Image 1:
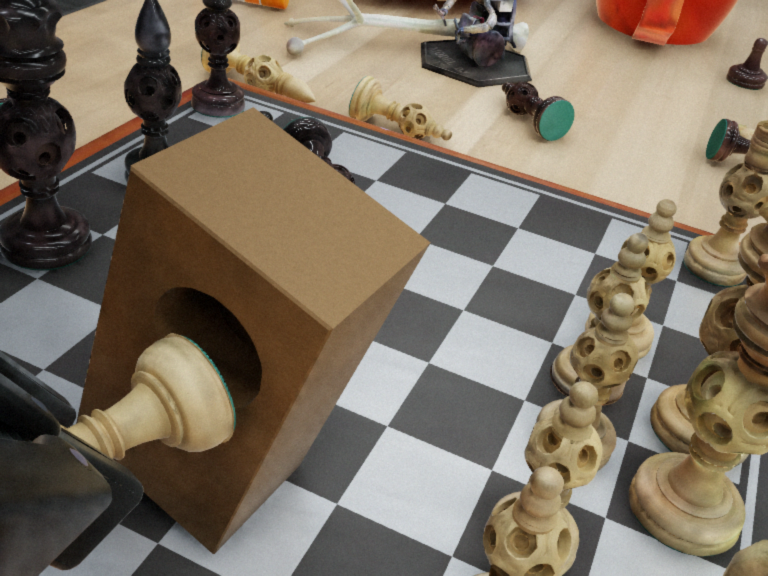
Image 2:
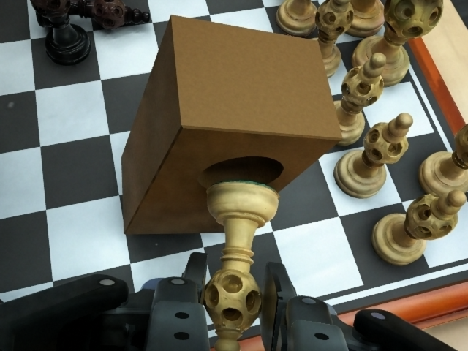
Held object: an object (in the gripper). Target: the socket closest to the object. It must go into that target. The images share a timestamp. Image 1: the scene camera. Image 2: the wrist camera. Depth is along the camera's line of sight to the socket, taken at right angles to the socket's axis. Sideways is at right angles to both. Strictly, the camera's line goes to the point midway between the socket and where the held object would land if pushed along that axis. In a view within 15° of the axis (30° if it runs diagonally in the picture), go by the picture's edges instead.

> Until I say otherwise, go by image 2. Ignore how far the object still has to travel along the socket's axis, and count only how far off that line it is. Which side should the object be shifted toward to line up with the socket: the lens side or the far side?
the lens side
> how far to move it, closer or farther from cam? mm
closer, 9 mm
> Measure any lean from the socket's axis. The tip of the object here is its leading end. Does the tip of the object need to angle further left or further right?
Further left
